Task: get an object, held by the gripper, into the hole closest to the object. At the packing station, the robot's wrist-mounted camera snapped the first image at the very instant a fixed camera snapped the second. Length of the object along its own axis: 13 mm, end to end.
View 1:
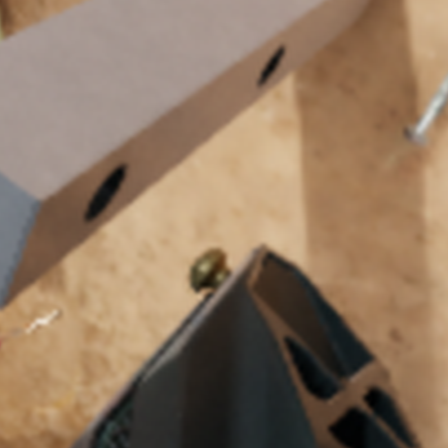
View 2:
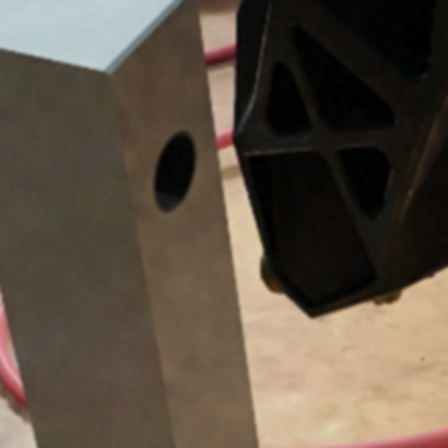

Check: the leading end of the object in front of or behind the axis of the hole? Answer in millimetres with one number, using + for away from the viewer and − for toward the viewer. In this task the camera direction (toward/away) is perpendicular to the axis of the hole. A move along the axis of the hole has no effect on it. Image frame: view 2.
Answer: 0
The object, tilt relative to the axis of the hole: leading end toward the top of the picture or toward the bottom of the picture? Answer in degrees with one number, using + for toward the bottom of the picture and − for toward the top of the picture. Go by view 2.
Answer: +2
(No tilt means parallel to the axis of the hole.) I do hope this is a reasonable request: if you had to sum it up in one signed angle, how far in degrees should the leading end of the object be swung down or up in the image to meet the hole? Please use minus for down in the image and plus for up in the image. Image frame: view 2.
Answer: +2°
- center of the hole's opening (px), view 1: x=106, y=193
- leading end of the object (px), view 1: x=196, y=261
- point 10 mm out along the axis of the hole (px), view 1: x=179, y=244
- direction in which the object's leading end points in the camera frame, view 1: [-0.80, -0.56, 0.20]
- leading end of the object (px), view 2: x=266, y=260
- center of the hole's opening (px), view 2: x=175, y=171
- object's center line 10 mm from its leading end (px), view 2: x=364, y=283
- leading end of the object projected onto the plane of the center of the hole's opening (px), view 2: x=159, y=231
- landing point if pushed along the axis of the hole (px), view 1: x=114, y=204
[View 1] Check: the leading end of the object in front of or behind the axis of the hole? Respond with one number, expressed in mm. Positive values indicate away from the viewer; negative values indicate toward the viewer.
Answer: +6
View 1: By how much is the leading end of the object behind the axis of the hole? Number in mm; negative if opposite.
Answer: +6
